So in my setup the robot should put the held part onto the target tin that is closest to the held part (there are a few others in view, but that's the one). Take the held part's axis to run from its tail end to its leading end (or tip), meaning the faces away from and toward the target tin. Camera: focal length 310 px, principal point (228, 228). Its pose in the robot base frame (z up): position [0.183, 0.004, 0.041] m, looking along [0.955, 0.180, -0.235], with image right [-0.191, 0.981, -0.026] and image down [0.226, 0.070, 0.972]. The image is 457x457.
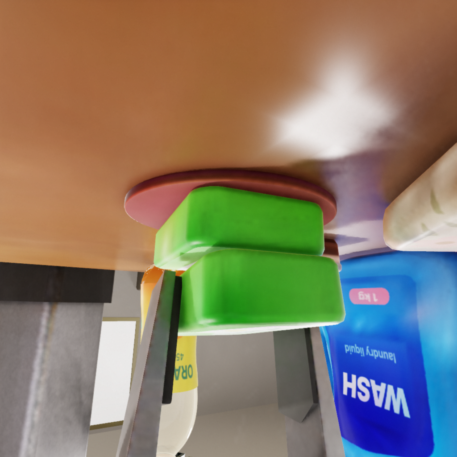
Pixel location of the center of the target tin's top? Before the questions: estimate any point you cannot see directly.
(224, 264)
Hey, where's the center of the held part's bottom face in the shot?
(231, 278)
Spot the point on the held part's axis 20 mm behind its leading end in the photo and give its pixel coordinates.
(233, 327)
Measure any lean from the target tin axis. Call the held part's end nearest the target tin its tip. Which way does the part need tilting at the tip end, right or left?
Right
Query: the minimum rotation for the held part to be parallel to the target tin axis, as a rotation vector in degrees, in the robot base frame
[2, 8, 0]
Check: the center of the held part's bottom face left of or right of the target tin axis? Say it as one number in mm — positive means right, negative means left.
3.5
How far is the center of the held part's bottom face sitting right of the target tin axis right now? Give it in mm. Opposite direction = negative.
3.5
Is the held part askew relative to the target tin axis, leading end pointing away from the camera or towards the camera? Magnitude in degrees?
Away, 7.1 deg
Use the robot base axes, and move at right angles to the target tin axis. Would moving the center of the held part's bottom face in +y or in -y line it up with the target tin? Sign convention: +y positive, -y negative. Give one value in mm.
-2.6
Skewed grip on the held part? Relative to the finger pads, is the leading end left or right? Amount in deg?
Left, 6.7 deg
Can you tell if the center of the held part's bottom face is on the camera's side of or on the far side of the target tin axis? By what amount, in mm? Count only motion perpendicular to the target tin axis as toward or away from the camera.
Hard to tell from this view: probably between 14.0 mm to the camera's side and 1.0 mm to the far side. A closer look or another angle would help.
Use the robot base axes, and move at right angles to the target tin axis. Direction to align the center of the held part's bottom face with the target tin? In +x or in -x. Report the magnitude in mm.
+x, 4.7 mm
